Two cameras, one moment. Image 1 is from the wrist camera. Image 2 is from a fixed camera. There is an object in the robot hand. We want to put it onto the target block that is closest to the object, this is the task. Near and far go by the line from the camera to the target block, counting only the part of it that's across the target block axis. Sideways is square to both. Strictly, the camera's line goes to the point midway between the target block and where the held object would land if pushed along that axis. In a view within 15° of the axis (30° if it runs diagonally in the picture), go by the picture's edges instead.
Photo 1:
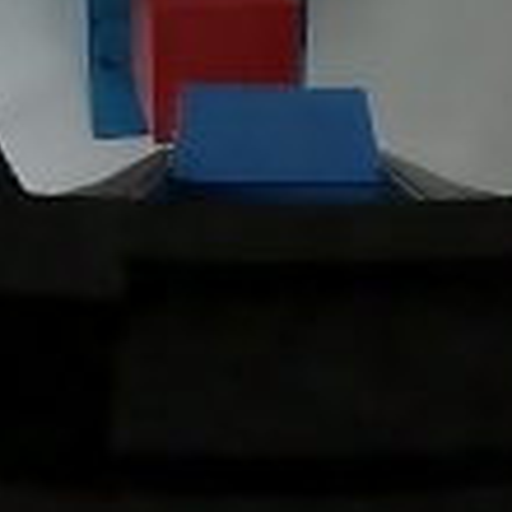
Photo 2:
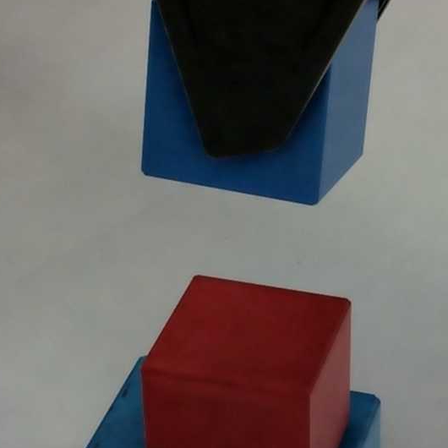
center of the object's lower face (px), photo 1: [270, 161]
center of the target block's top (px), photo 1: [226, 76]
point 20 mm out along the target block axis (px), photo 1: [251, 129]
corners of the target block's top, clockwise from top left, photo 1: [151, 12], [301, 0], [296, 133], [154, 148]
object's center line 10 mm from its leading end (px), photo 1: [270, 194]
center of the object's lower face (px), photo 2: [255, 166]
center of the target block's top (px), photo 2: [248, 330]
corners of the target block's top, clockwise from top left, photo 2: [194, 271], [353, 297], [309, 396], [137, 366]
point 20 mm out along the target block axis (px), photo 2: [245, 235]
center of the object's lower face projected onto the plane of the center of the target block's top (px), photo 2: [259, 331]
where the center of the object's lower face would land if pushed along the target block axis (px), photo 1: [225, 67]
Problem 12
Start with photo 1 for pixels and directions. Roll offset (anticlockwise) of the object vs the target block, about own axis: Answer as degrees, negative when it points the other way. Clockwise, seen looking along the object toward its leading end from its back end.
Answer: -1
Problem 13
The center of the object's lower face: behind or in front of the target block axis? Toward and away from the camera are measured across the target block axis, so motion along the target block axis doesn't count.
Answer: in front
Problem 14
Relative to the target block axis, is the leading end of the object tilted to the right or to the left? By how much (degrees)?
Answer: 13° right
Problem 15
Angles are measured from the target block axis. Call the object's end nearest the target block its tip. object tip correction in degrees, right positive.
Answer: -13
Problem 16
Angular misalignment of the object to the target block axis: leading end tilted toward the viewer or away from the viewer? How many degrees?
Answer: 7° away
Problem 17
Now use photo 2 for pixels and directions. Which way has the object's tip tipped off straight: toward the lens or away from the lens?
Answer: Toward the lens, by 13°.
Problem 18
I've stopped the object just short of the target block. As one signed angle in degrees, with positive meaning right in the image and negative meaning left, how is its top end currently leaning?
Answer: 6°
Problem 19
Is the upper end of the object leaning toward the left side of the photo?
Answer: No
